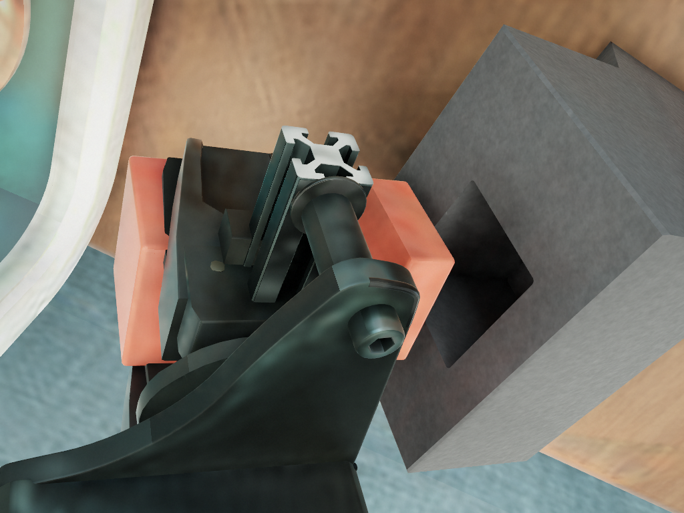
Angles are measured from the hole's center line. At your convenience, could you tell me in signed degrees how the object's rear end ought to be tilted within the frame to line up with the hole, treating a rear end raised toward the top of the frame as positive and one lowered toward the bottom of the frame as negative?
+3°
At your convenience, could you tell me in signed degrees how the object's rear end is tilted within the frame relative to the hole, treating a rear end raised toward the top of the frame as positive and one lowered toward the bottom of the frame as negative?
-3°
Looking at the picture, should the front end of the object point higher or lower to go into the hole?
lower
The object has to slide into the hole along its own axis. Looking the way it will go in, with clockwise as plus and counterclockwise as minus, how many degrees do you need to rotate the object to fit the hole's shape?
+8°
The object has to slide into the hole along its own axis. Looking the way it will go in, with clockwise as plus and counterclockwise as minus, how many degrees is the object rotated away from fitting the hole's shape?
-8°
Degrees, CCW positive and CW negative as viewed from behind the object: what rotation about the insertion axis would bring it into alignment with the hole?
-8°
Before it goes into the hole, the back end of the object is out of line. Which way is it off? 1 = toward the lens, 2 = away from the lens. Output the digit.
2
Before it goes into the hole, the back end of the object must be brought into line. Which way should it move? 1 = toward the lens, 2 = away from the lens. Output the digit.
1
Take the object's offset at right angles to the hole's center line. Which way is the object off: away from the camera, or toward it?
away
